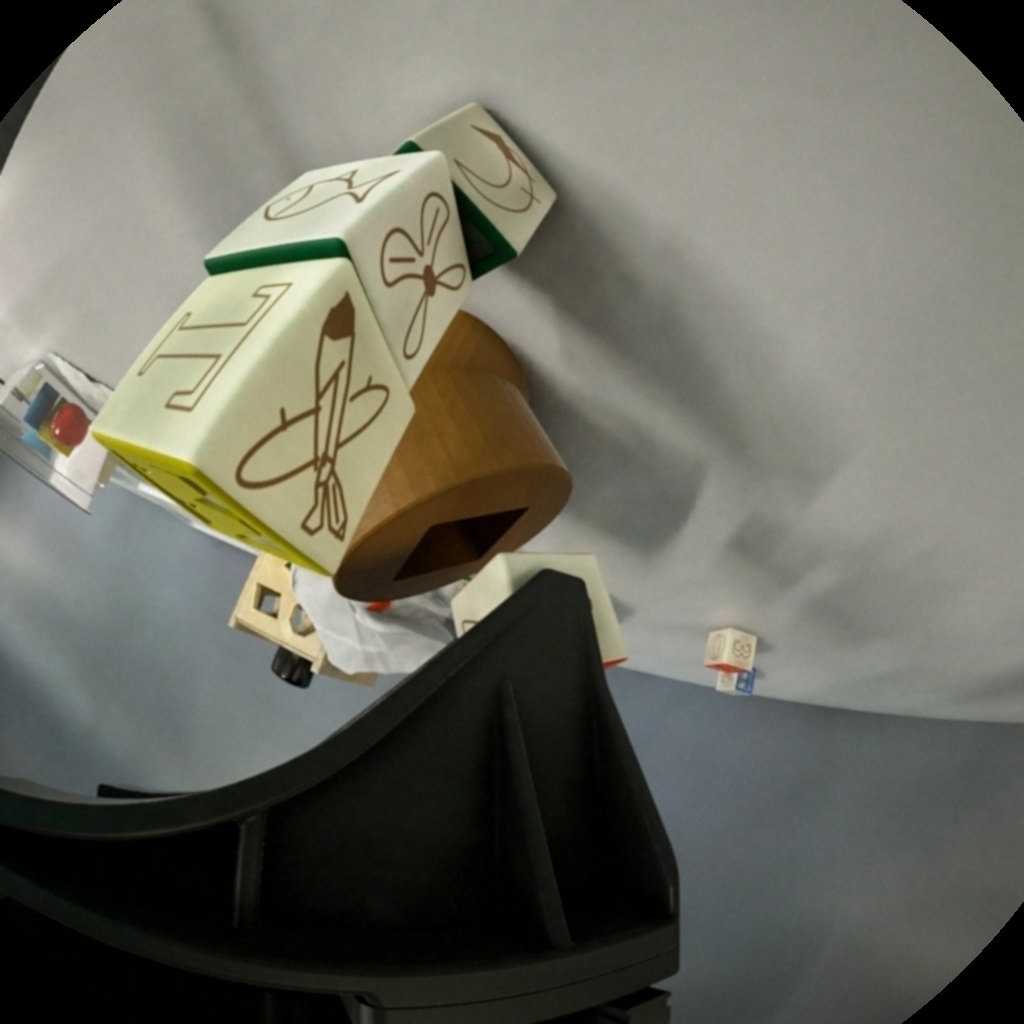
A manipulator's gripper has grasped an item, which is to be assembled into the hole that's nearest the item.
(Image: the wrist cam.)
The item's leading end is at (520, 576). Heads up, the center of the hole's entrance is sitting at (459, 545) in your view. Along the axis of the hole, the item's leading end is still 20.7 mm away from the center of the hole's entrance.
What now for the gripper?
Swing the item's rear end 12 degrees right and 9 degrees away from the camera, pivoting on its leading end. Shift the item 11.9 mm left and 14.5 mm away from the camera. Then slide it straight in.

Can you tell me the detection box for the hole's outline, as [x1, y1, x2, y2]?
[391, 506, 531, 582]

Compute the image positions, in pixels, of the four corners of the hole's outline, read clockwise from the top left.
(430, 525), (531, 506), (480, 559), (391, 582)

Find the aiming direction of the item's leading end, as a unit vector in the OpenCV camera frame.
[-0.24, -0.84, 0.48]

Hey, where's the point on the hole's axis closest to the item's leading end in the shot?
(487, 604)

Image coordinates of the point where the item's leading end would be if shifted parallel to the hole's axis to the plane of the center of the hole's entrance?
(488, 513)
